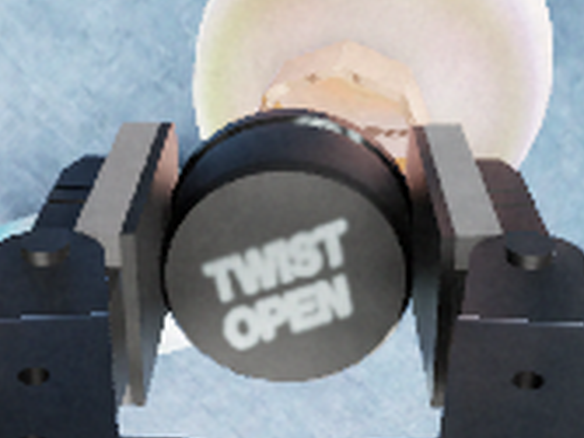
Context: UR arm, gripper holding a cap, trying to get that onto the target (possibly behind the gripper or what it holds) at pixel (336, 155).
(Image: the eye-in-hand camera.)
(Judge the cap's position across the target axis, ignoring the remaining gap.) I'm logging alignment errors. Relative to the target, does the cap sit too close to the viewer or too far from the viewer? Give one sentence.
It sits too far from the viewer.
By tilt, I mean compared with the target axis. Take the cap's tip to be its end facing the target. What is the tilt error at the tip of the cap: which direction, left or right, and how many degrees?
Left, 7°
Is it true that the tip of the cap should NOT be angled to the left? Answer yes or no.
yes
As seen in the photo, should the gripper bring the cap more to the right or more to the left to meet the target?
It should bring it more to the right.
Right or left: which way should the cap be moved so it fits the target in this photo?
right
